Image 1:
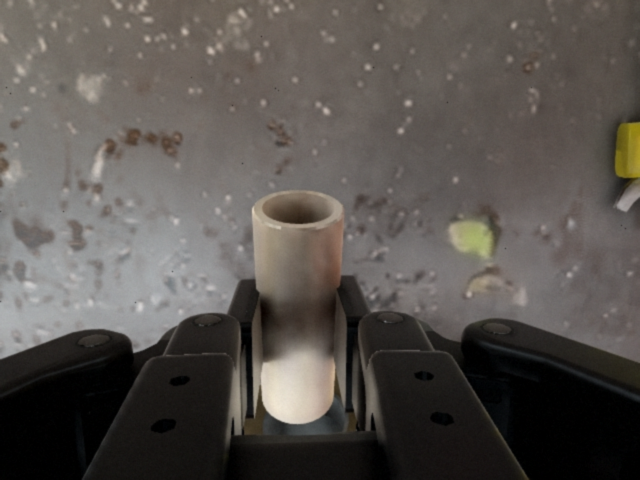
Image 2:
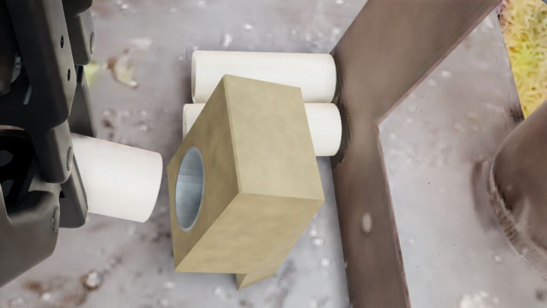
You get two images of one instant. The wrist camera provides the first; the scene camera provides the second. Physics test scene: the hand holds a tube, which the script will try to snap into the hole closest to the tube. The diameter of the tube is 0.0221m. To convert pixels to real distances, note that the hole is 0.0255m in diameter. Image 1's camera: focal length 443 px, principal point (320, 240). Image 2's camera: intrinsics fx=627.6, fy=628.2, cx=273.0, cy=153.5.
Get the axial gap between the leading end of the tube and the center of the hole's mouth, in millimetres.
12.3
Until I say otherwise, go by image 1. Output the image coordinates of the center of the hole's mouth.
(305, 420)
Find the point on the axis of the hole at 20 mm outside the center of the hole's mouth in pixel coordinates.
(297, 376)
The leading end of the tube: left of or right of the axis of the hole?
Left
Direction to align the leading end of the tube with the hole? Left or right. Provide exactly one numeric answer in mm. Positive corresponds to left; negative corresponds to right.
-0.9
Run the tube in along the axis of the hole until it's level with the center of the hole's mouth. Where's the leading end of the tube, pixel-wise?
(302, 420)
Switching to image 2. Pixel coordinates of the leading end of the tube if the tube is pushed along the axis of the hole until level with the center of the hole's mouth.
(188, 191)
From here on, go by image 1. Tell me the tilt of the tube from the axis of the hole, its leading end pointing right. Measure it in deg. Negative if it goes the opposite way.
-8
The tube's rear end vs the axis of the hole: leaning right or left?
Right
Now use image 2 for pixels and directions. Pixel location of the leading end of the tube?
(151, 187)
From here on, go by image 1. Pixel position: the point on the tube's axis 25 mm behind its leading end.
(298, 332)
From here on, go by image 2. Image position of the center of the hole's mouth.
(188, 188)
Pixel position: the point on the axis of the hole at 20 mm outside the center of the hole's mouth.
(127, 182)
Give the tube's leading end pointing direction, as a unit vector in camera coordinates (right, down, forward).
[0.90, 0.23, 0.38]
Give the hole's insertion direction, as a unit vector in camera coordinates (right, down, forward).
[0.89, 0.11, 0.45]
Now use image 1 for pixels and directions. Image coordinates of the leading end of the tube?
(297, 394)
